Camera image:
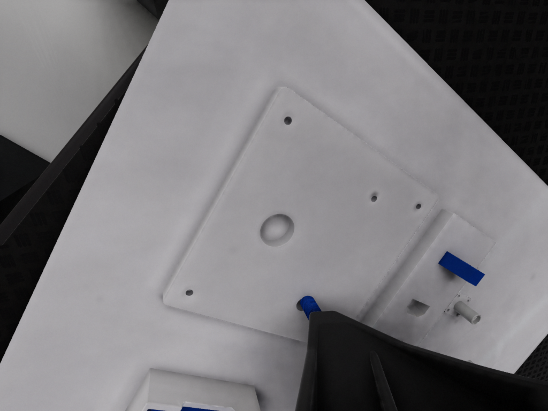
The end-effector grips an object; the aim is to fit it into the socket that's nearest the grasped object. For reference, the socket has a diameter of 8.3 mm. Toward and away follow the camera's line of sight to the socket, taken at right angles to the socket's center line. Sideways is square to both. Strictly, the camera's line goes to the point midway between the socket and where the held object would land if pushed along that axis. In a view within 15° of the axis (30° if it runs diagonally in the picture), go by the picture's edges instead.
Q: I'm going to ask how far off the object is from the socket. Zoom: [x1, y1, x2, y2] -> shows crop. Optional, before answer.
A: [270, 250, 370, 350]
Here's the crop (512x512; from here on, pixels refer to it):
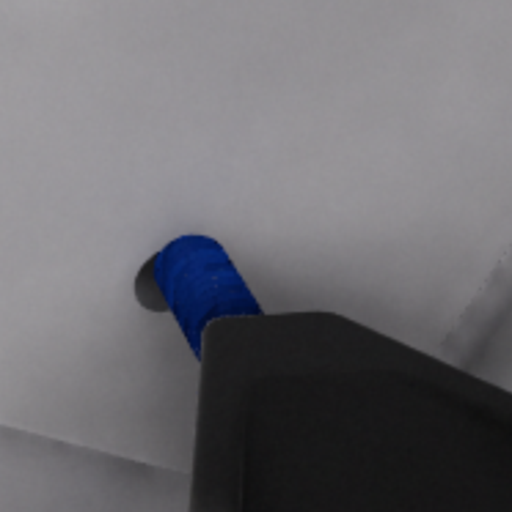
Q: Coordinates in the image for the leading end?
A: [189, 265]
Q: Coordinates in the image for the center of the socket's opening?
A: [172, 279]
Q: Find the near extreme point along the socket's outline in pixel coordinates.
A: [156, 254]
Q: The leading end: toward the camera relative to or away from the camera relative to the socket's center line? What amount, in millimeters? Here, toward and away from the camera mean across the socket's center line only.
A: 2.1 mm toward
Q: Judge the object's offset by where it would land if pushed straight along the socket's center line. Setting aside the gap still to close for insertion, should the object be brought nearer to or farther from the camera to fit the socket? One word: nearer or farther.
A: farther
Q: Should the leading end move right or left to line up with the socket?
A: left
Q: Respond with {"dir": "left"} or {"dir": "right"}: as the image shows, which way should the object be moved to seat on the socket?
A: {"dir": "left"}
